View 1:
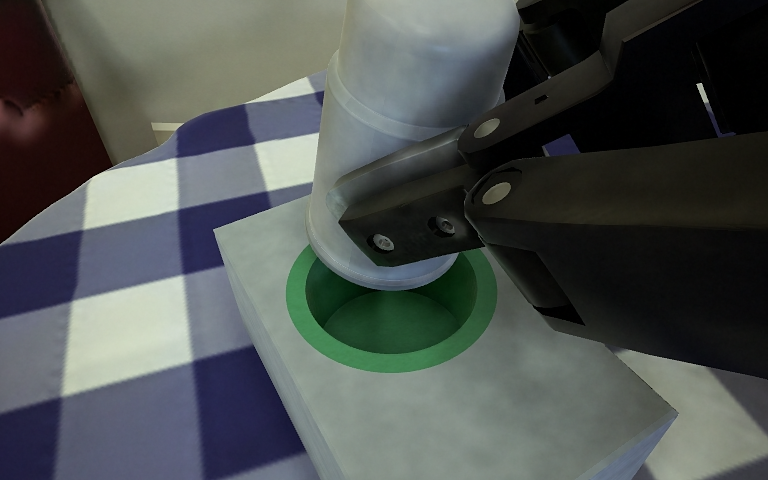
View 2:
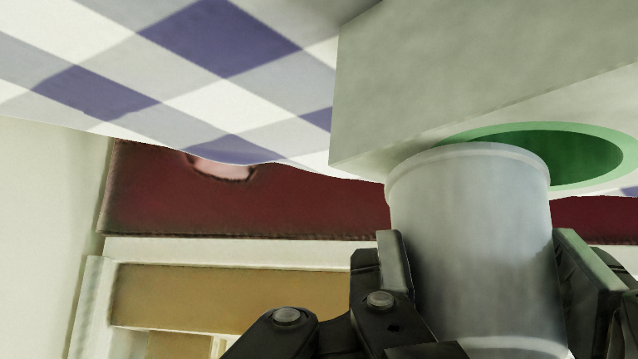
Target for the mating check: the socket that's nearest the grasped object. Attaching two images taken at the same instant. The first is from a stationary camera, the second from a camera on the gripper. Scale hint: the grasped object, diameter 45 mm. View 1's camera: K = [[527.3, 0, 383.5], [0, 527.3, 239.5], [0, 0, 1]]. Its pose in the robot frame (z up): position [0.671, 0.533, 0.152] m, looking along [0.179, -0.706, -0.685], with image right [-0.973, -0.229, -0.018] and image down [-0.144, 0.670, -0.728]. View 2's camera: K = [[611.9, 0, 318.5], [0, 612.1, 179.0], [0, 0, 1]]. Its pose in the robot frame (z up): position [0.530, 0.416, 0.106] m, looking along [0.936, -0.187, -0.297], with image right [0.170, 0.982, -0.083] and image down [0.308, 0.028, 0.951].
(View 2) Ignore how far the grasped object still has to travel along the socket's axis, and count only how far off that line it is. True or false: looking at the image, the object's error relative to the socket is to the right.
False

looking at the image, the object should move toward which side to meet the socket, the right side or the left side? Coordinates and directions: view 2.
the right side
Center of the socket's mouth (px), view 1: [391, 281]

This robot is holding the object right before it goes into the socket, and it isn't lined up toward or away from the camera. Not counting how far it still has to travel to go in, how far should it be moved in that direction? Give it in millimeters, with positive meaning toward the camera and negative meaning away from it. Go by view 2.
+4.0 mm

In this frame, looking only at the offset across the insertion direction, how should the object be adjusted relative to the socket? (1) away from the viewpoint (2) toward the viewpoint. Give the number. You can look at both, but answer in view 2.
2
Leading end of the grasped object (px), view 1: [384, 224]
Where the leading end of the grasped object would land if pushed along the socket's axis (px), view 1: [384, 237]
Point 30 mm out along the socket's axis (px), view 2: [531, 273]
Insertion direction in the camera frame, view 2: [0.08, -0.95, 0.30]
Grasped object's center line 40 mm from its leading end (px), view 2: [480, 324]

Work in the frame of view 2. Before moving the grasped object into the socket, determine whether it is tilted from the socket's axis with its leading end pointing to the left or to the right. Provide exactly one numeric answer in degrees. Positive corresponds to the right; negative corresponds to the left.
-7

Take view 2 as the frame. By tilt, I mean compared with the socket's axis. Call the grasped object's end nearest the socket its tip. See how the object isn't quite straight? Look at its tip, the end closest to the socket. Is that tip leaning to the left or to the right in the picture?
Left
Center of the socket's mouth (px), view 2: [529, 162]
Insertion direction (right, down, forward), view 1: [0.02, 0.73, 0.69]

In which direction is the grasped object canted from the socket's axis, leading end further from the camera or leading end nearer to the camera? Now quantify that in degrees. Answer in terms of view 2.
Further, 11°

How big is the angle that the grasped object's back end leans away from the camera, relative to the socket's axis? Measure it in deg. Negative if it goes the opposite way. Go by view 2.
-11
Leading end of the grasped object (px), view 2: [464, 184]
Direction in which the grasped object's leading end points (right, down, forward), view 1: [-0.15, 0.62, 0.77]
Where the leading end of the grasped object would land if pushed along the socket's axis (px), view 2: [464, 167]
